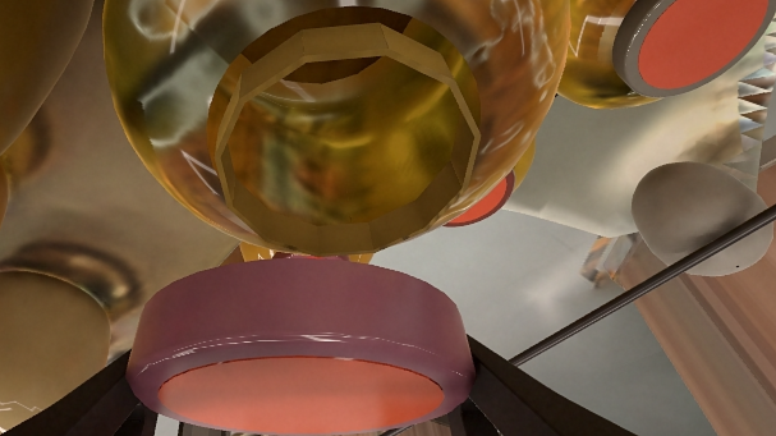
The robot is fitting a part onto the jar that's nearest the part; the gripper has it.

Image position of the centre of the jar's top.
(346, 174)
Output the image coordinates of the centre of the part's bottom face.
(300, 337)
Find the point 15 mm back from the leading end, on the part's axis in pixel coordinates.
(300, 404)
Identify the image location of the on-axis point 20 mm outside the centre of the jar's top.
(355, 235)
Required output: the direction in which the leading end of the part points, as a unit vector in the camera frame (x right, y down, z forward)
[0.00, -0.82, 0.57]
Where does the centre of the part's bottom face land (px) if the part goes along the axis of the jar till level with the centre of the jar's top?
(297, 243)
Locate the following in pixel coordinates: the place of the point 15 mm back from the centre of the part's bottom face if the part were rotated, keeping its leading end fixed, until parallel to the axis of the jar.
(303, 401)
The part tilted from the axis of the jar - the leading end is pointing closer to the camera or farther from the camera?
Closer
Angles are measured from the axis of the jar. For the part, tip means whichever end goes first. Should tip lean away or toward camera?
away
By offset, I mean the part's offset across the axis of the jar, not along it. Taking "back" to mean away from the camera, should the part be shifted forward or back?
forward
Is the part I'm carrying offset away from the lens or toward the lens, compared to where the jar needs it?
It's offset away from the lens.
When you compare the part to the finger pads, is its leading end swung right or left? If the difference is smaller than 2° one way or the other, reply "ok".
ok
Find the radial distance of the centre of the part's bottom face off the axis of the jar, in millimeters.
27.3 mm
